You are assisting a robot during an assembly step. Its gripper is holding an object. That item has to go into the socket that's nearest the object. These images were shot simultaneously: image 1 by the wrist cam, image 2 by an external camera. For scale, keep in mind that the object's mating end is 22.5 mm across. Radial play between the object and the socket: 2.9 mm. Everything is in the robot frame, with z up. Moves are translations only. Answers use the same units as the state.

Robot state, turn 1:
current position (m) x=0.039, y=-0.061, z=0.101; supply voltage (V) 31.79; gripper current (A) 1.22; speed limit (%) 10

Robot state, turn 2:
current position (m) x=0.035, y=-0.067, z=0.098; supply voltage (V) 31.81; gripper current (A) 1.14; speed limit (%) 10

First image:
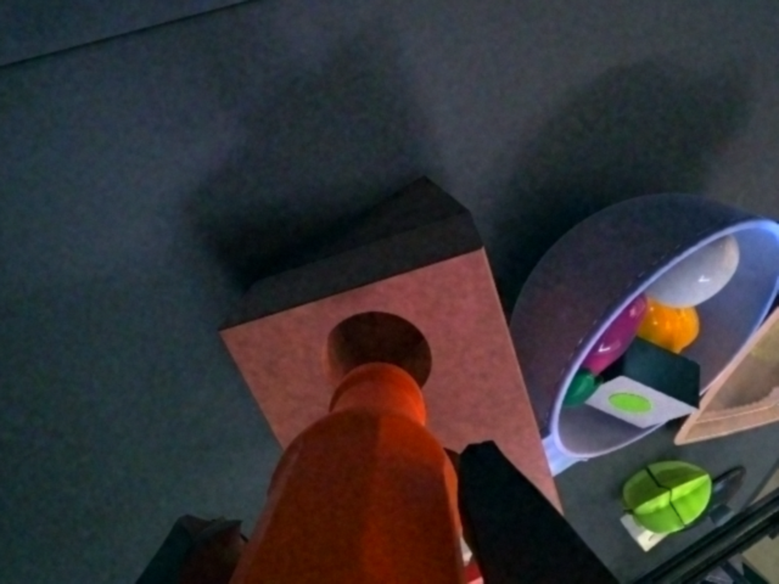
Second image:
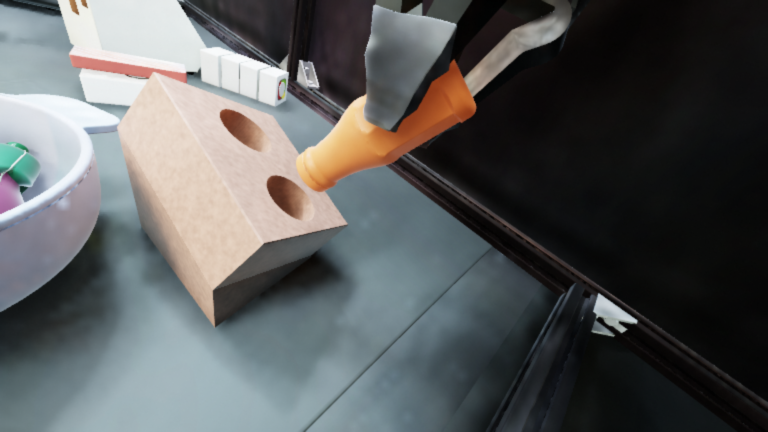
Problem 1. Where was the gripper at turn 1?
x=0.039, y=-0.061, z=0.101
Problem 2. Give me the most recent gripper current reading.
1.14 A
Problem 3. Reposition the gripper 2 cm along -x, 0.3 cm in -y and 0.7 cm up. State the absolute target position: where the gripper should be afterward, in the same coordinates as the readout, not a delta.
x=0.015, y=-0.070, z=0.105
